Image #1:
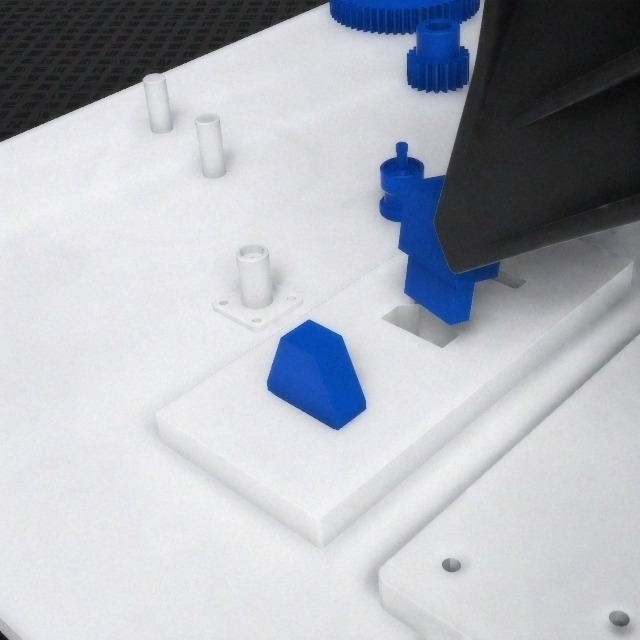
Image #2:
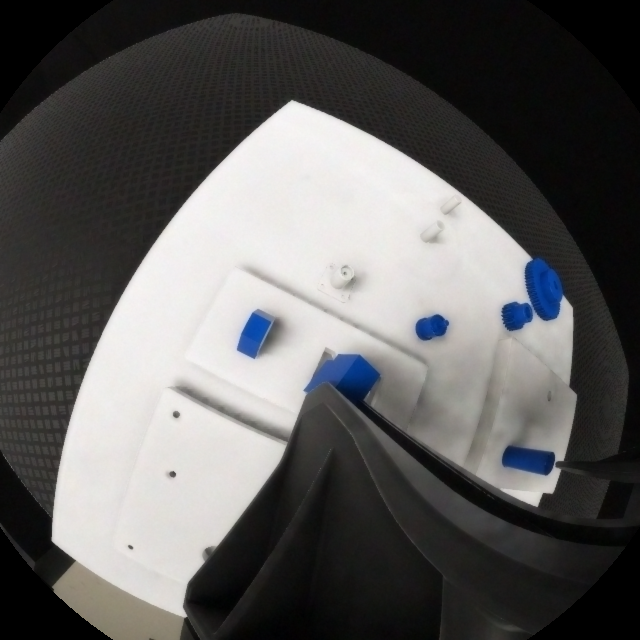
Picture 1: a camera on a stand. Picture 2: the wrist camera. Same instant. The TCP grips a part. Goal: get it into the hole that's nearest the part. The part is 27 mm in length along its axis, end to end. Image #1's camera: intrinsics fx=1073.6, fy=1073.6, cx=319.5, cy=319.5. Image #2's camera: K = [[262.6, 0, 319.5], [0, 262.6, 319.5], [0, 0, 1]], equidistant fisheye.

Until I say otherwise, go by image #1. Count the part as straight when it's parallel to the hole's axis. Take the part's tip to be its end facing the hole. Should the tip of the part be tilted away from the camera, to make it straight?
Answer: Yes
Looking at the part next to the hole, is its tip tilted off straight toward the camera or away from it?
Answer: Its tip is tilted off toward the camera.
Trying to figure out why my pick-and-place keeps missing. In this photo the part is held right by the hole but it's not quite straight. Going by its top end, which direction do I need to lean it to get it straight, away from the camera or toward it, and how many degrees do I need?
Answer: Toward the camera, 7°
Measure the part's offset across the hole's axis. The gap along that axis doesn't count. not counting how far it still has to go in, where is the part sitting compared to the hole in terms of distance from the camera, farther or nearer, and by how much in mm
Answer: nearer, 6.0 mm
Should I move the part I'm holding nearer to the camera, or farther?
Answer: I should move it farther.
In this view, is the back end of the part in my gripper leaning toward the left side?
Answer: No
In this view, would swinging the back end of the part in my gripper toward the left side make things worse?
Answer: No
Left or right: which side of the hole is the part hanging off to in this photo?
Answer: right
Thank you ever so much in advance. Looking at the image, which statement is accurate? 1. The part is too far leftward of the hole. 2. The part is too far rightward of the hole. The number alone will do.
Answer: 2
